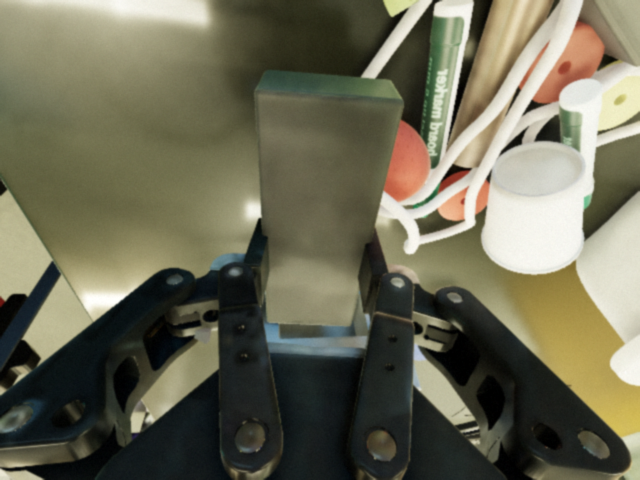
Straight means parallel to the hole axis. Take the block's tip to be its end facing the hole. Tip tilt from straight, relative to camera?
4° toward the camera.

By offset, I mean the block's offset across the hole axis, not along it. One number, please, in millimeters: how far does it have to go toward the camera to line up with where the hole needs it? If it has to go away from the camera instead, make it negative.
+3.2 mm

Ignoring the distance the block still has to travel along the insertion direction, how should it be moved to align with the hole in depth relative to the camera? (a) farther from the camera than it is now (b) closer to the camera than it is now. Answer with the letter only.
b

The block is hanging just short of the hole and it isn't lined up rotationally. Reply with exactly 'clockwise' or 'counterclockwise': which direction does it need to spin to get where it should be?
counterclockwise

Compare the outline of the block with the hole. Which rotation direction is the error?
Clockwise

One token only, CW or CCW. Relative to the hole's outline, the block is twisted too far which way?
CW

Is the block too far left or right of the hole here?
left

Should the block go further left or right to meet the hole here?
right
